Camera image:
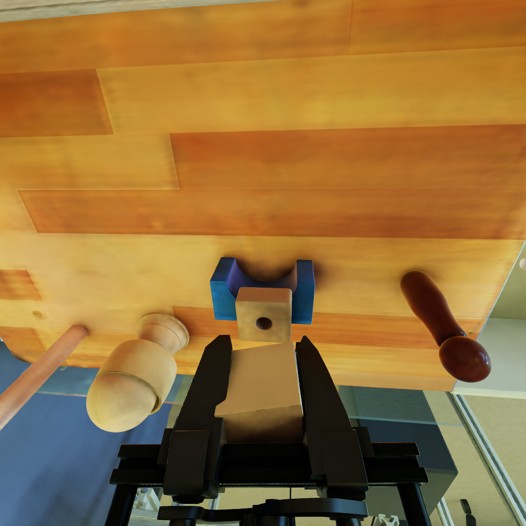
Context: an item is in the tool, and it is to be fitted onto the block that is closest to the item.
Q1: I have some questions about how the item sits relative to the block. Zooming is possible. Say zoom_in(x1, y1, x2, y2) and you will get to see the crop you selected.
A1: zoom_in(140, 220, 390, 470)
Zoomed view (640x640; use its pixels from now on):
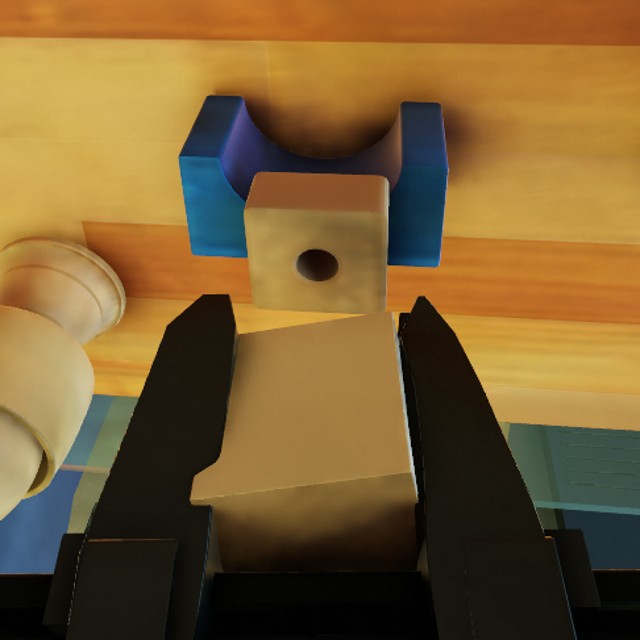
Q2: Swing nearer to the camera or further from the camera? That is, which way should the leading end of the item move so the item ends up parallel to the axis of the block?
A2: nearer
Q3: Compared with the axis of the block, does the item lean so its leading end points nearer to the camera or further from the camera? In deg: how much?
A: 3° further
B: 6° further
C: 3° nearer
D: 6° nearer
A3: A
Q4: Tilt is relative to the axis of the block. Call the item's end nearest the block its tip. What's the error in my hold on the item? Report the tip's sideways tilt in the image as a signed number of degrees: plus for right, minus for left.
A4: -5°
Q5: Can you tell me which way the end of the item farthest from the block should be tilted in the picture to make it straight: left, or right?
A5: Left
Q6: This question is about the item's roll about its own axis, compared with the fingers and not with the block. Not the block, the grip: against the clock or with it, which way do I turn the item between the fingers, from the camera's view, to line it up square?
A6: with
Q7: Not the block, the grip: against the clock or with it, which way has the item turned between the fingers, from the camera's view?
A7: against
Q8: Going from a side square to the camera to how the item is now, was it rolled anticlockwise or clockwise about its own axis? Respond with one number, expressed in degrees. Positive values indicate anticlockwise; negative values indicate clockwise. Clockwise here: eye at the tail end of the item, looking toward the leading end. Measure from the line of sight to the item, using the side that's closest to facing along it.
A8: 12
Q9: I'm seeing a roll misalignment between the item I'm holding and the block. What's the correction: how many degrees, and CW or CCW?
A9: 10° CW
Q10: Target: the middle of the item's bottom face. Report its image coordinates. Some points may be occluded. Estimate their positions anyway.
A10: [321, 383]
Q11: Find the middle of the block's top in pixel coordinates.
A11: [316, 265]
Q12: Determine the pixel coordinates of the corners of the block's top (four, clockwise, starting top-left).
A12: [240, 208], [388, 214], [386, 318], [251, 311]
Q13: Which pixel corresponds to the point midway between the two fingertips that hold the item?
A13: [318, 329]
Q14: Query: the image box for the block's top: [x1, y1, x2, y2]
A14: [240, 208, 388, 318]
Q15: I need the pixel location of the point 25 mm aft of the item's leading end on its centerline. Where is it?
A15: [321, 524]
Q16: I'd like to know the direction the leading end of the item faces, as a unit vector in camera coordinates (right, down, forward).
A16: [0.01, -0.47, 0.88]
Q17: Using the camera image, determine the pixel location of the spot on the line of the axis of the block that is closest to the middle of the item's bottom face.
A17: [298, 388]
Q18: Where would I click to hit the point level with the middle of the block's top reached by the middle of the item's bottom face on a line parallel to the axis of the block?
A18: [335, 260]
